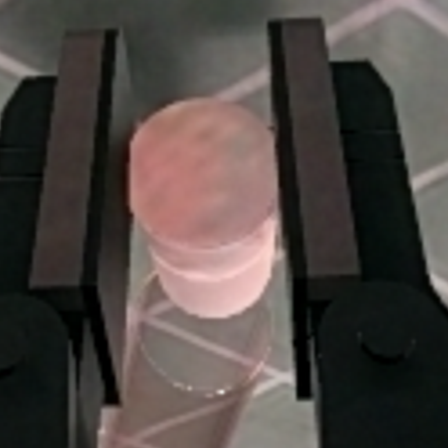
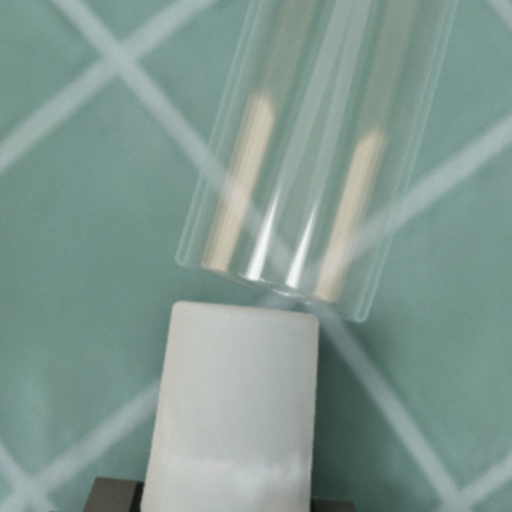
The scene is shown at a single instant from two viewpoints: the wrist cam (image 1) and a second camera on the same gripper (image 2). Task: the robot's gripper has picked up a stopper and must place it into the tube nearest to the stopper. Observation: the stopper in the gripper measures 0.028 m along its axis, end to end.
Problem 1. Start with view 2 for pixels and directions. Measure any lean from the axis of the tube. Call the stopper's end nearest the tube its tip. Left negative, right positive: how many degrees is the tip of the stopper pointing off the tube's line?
-11.8°
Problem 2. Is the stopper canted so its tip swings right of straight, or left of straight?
Left
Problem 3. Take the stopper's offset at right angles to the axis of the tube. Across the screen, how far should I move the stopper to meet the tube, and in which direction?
1.8 mm to the right
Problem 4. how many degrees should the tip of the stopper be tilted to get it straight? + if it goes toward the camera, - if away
+3.0°
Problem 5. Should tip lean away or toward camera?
toward
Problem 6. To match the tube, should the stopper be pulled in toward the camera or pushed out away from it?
Pulled in
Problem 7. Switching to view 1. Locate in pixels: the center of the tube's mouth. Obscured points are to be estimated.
x=203, y=320
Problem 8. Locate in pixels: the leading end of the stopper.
x=214, y=262
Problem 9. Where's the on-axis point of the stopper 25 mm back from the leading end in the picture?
x=204, y=179
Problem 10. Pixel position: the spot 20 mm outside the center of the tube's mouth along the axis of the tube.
x=225, y=249
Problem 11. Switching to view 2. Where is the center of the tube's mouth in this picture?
x=270, y=290
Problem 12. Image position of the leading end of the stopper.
x=246, y=307
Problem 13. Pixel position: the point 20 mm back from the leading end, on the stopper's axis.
x=228, y=487
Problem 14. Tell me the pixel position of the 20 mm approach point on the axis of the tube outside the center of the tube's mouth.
x=211, y=475
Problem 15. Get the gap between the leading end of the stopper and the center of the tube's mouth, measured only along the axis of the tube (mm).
2.8 mm
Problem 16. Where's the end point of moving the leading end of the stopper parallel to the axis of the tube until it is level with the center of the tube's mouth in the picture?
x=254, y=282
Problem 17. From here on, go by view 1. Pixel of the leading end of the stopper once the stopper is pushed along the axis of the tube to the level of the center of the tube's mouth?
x=211, y=272
